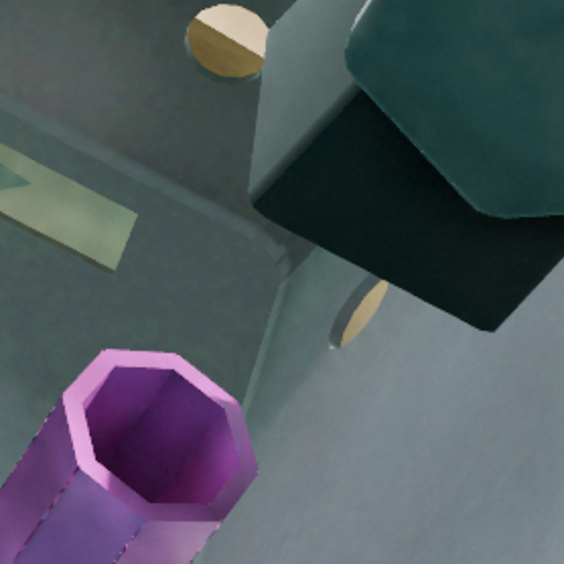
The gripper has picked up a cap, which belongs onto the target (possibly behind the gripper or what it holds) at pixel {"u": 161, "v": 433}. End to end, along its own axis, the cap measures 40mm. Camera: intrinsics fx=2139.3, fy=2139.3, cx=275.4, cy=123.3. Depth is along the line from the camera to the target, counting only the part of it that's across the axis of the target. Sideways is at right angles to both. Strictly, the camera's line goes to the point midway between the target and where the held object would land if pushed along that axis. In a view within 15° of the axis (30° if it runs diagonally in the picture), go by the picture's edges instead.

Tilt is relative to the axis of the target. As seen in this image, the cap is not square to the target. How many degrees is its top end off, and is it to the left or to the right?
6 degrees, to the right
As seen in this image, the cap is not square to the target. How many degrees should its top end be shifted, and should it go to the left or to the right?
6 degrees, to the left
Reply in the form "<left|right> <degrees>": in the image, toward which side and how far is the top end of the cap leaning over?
right 6
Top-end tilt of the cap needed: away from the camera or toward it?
The top end needs tilting 4° toward the camera.
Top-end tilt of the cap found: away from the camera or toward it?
The top end is tilted 4° away from the camera.
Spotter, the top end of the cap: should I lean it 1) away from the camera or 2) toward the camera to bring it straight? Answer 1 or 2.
2
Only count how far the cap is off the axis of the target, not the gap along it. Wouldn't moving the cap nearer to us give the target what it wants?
Yes
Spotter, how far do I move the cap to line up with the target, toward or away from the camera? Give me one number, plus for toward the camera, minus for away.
+10.4 mm
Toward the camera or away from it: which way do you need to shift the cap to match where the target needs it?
Toward
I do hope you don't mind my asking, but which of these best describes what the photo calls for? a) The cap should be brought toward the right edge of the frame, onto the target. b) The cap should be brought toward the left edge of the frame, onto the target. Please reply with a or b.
b
